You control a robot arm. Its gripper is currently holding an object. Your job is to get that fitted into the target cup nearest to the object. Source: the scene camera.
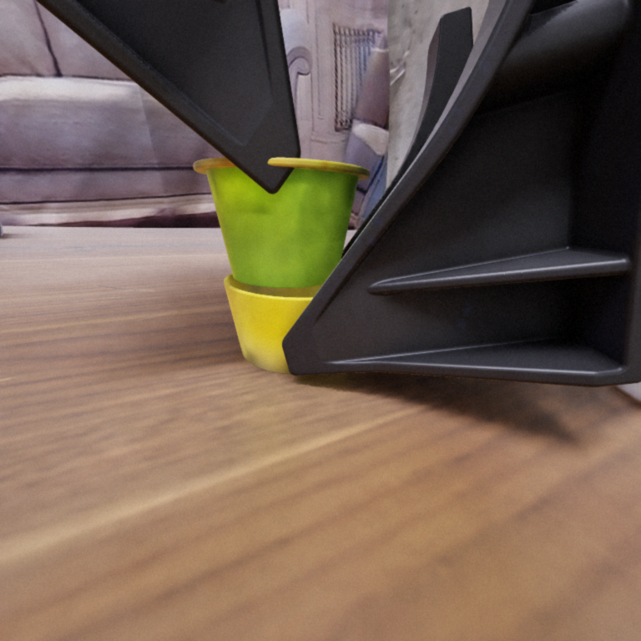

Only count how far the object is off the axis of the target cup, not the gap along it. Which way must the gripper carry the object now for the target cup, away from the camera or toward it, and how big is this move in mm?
Toward the camera, 3.2 mm.
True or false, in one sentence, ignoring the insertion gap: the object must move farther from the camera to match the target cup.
False, it must not move farther from the camera.
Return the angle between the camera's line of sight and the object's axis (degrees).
77
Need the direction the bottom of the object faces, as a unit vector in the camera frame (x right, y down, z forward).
[-0.03, 0.93, 0.37]
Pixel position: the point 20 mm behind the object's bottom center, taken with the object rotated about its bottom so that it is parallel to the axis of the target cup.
(286, 218)
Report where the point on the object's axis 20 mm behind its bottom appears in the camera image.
(285, 218)
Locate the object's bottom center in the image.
(286, 274)
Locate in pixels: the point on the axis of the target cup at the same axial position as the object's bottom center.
(297, 276)
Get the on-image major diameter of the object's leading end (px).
105
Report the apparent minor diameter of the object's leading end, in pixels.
24
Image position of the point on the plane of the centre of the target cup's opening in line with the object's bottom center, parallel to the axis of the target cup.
(286, 276)
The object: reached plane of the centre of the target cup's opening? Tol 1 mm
Yes
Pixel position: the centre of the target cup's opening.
(297, 278)
